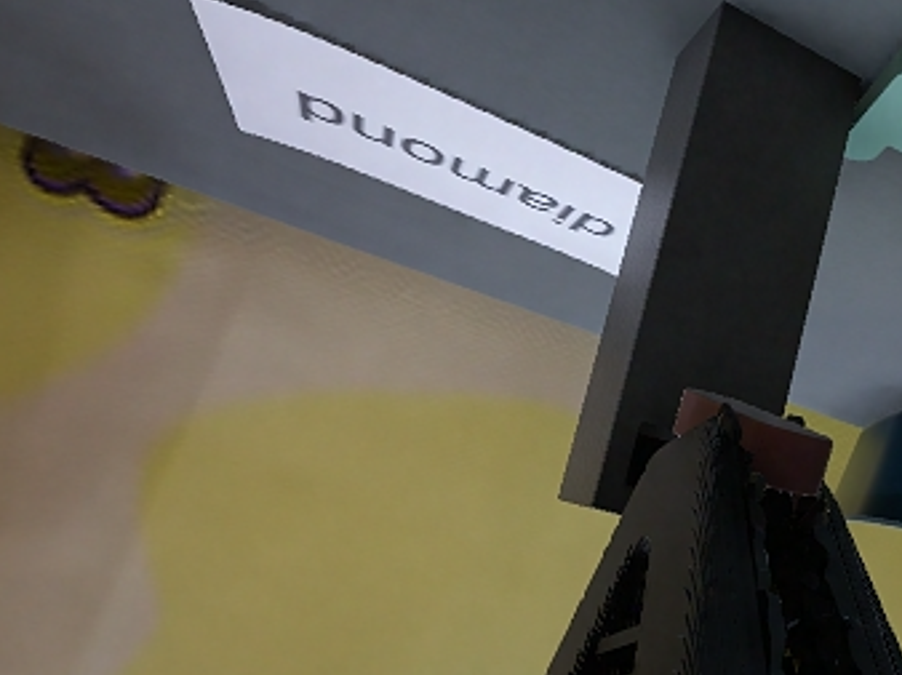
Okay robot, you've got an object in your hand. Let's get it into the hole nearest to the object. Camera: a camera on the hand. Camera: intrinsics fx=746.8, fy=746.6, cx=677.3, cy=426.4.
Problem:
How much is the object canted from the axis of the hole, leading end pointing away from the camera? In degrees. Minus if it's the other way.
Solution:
+4
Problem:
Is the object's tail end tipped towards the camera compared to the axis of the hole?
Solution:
Yes
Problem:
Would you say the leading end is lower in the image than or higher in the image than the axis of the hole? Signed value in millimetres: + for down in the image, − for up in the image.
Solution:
-7.3
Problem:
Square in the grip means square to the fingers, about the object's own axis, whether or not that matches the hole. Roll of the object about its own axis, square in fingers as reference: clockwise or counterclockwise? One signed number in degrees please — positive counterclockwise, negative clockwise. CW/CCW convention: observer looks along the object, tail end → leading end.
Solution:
+7
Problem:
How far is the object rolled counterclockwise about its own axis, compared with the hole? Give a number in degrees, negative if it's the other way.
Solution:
+4
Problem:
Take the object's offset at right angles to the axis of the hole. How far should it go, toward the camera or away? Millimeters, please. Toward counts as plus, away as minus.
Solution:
-4.3 mm
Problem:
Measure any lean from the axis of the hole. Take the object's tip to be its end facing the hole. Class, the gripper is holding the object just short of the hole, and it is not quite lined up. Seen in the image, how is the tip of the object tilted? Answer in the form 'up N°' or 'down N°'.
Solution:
up 13°
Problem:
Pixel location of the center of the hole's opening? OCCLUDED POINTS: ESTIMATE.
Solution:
(670, 463)
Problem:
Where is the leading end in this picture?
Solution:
(700, 413)
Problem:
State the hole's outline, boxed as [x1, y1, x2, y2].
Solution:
[624, 420, 713, 504]
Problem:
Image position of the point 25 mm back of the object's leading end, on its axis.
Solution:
(785, 456)
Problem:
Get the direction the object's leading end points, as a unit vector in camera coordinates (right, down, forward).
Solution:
[-0.33, -0.20, 0.92]
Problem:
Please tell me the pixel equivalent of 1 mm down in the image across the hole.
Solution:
6.1
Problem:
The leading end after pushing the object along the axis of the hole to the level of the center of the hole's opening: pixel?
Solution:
(644, 418)
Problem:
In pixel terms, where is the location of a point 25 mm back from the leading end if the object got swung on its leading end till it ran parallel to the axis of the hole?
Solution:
(801, 403)
